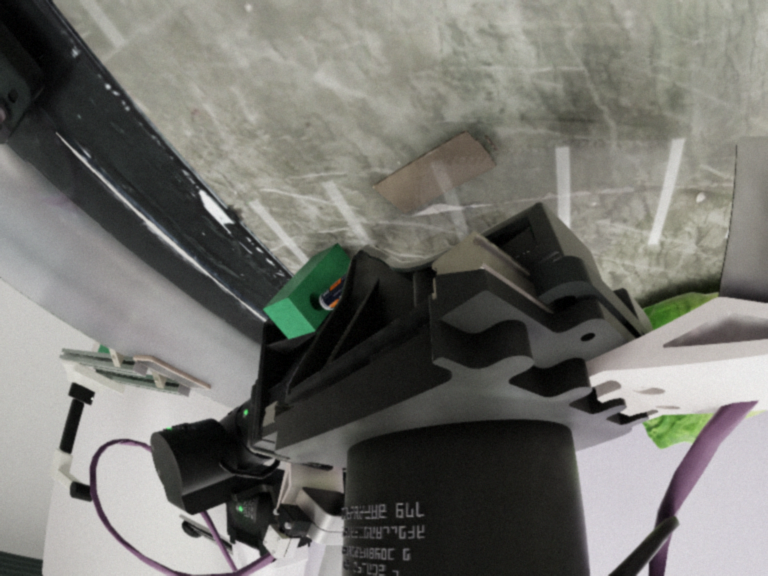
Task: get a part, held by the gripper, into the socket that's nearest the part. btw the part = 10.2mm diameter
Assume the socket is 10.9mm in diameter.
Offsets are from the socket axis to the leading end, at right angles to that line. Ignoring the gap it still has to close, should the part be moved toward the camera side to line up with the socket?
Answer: Yes
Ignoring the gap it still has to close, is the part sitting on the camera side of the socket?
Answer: No
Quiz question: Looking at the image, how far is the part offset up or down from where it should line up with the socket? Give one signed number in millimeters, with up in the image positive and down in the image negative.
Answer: -2.1 mm
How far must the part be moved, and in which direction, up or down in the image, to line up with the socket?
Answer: 2.1 mm up
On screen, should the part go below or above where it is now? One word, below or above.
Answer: above
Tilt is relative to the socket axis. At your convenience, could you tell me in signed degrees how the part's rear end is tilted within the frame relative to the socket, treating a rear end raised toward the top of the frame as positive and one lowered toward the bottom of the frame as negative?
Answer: +12°
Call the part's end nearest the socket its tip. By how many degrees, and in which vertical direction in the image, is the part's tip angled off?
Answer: 12° down
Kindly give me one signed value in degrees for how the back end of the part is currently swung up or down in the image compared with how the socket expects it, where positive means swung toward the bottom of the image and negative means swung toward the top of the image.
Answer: -12°
